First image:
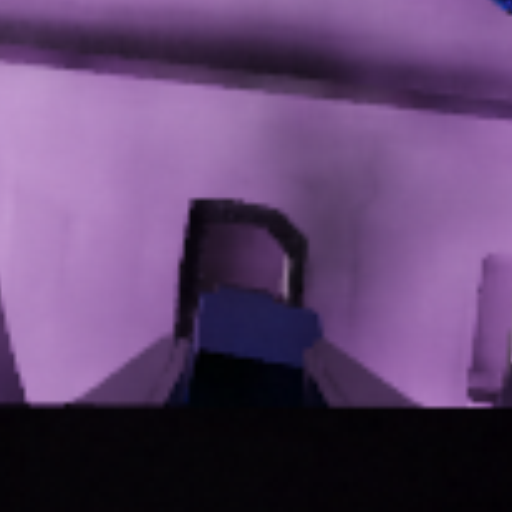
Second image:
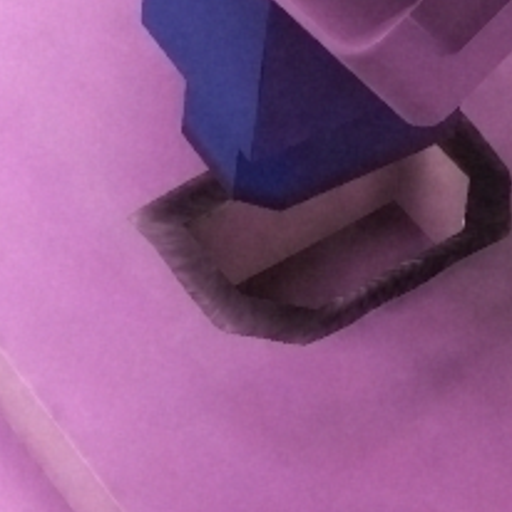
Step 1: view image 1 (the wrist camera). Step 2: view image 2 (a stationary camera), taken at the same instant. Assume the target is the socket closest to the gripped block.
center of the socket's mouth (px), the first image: (241,305)
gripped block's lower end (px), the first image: (241,366)
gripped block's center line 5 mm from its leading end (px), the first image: (241,384)
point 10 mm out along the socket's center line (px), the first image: (240,339)
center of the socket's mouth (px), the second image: (341,216)
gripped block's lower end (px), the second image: (329,128)
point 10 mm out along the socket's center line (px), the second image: (350,130)
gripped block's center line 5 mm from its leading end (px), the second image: (336,81)
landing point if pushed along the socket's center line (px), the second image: (319,232)
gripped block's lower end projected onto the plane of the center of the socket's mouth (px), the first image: (242,322)
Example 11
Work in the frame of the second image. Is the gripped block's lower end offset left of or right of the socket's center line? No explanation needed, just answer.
left
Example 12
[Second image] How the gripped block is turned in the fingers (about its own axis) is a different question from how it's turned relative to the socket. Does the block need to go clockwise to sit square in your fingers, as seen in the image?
No
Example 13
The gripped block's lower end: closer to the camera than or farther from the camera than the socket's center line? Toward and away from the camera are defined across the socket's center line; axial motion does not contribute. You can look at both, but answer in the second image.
closer
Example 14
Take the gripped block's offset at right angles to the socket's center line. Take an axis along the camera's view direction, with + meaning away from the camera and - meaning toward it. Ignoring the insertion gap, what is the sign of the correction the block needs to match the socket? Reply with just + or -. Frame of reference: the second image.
+
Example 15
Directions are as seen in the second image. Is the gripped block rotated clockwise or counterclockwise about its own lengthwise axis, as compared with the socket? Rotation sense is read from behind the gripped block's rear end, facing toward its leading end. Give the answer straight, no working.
clockwise
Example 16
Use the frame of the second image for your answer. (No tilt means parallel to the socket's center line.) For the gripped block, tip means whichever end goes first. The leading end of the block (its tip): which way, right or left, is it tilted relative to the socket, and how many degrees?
Left, 2°
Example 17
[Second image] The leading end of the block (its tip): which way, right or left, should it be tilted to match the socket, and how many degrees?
Right, 2°
